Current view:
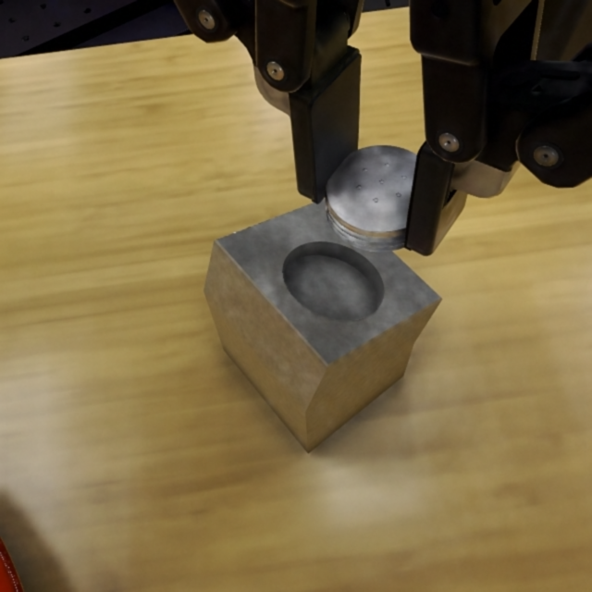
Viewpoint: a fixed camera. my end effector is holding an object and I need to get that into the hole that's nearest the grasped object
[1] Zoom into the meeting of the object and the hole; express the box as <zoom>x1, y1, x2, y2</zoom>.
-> <zoom>220, 150, 500, 430</zoom>
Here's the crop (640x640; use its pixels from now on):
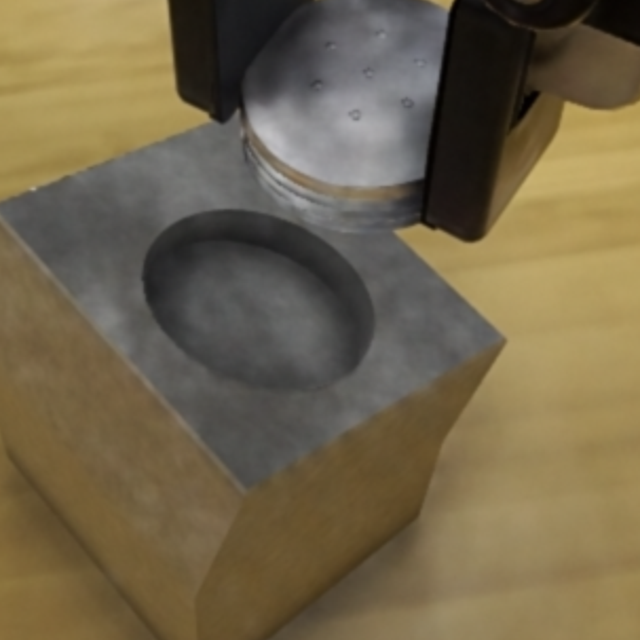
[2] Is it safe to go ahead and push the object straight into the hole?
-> No. Swing the object's rear end 14 deg right and 19 deg to the far side, pivoting on its leading end. Move the object 3.7 mm left and 4.2 mm to the near side. Then guide it straight in.
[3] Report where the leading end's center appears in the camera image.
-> [365, 129]
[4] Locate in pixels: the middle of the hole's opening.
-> [260, 295]
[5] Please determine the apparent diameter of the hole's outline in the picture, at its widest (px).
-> 242 px
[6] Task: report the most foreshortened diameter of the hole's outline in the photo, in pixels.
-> 167 px
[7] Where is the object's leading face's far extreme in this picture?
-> [396, 35]
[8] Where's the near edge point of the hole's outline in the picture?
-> [223, 376]
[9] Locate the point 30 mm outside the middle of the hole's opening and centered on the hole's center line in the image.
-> [332, 129]
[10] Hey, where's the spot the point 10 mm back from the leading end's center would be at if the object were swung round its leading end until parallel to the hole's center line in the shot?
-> [394, 65]
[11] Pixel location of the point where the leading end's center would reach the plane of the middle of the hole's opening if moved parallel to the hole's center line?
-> [293, 286]
